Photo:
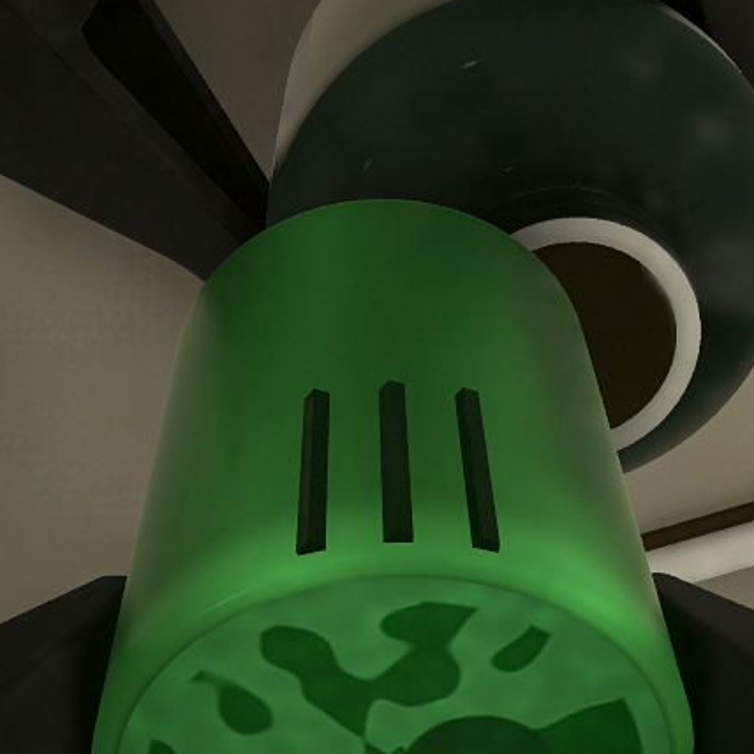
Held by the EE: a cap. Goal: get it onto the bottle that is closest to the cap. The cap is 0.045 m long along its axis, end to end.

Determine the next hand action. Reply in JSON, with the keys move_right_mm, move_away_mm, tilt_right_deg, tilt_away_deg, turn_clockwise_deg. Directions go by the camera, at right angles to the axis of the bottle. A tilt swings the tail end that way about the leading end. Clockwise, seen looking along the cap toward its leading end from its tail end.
{"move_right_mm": 17.7, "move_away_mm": 4.2, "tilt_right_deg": 2, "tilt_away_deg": -8, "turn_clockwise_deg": 0}
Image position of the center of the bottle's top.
(571, 348)
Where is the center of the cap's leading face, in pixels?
(382, 383)
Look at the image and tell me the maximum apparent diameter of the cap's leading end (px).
412 px
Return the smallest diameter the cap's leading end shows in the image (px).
345 px
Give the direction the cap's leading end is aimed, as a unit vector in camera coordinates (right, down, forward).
[-0.06, -0.51, 0.86]
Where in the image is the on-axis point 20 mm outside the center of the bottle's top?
(610, 444)
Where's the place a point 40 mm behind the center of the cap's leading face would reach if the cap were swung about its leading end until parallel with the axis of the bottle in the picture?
(400, 651)
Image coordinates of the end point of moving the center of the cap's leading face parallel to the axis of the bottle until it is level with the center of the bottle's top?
(380, 351)
